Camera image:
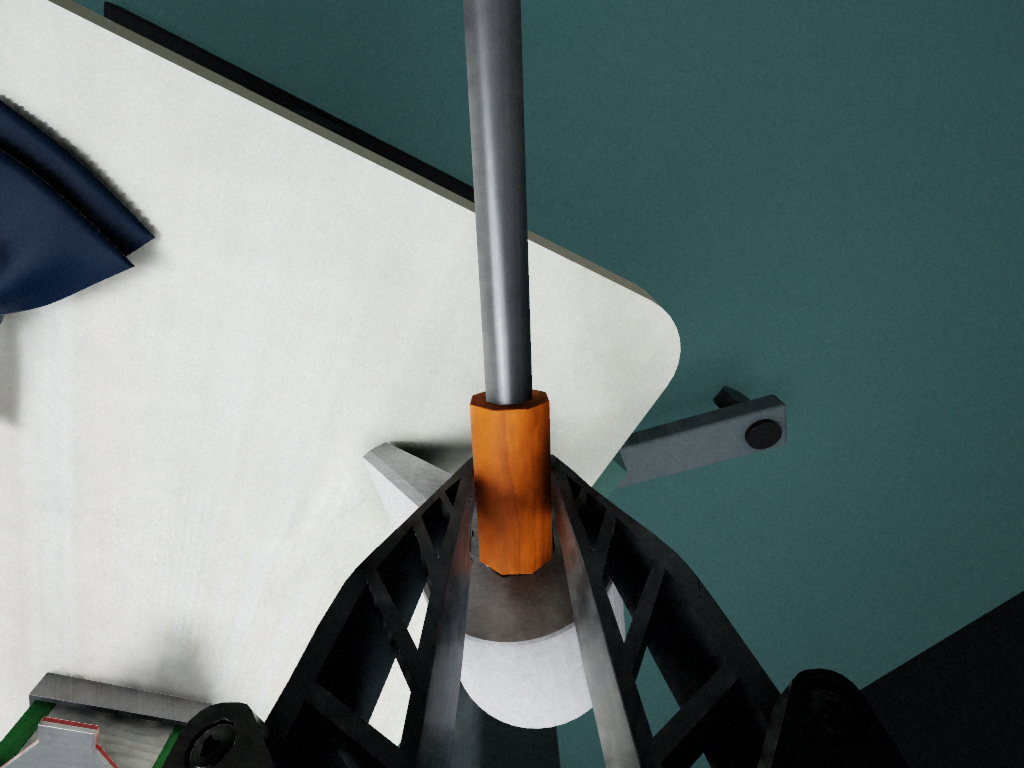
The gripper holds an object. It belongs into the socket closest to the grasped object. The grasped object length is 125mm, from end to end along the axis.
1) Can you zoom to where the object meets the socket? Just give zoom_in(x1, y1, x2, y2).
zoom_in(290, 230, 750, 690)
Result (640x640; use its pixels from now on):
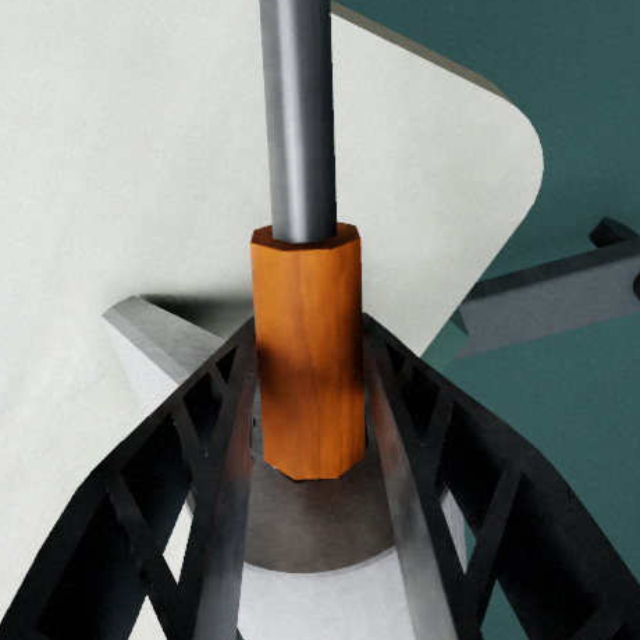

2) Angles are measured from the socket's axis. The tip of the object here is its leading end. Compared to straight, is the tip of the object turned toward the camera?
Yes

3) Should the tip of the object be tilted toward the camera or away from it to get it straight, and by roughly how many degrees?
Away from the camera, 14°

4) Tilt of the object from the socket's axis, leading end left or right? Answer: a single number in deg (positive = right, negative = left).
-10

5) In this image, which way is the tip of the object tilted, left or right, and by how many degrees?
Left, 10 degrees

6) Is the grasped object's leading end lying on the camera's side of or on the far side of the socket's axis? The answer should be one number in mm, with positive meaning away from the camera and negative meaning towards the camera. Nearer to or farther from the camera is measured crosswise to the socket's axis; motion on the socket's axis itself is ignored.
-7
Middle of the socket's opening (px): (315, 434)
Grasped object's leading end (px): (314, 447)
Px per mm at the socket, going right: 5.4
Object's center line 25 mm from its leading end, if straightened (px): (288, 338)
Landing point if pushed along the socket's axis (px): (318, 464)
